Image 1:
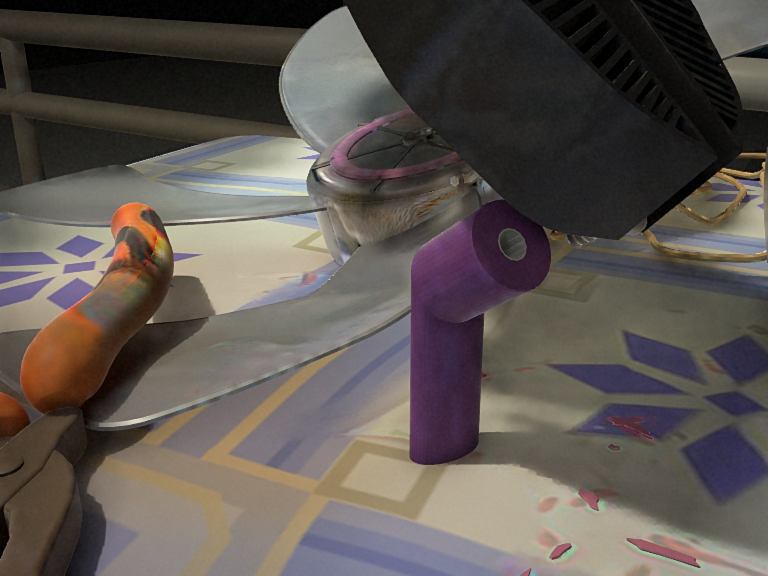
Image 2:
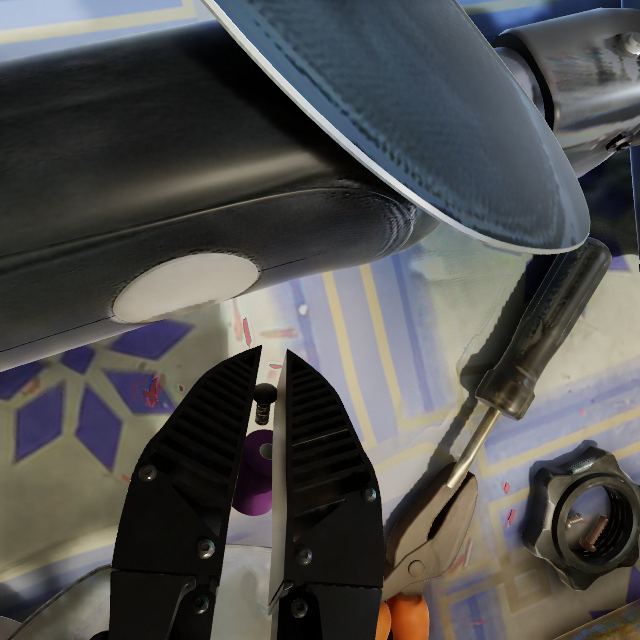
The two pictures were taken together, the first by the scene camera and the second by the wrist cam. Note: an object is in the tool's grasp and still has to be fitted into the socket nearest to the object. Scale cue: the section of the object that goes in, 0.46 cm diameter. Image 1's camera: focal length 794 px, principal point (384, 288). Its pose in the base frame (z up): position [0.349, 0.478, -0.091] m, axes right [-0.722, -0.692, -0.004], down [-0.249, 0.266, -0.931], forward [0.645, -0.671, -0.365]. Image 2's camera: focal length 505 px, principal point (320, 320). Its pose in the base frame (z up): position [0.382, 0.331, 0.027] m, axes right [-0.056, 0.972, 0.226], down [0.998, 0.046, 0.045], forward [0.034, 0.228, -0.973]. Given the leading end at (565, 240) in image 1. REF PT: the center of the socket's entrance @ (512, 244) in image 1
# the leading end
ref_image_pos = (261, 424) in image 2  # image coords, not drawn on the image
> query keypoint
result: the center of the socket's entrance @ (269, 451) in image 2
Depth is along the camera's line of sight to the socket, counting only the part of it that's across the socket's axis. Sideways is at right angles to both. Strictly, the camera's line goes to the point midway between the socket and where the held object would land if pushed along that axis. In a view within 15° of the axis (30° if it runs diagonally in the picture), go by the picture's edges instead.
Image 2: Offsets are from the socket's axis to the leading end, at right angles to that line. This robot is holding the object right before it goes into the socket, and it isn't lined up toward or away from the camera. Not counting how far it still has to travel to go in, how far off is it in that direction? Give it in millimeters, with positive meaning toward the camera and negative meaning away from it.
-1.8 mm
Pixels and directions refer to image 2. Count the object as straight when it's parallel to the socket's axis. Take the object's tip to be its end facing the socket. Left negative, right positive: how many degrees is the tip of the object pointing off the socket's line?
11°
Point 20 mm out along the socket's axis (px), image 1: (581, 205)
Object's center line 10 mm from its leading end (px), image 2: (263, 402)
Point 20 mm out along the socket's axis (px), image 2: (287, 411)
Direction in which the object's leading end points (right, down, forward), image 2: [-0.14, 0.81, 0.57]
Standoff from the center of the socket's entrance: 8.4 mm
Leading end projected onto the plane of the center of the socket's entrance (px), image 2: (254, 440)
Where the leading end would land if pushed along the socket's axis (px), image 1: (538, 255)
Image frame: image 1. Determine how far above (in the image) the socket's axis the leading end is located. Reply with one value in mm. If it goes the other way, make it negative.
-4.2
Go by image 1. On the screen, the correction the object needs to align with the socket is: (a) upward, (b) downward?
(a) upward
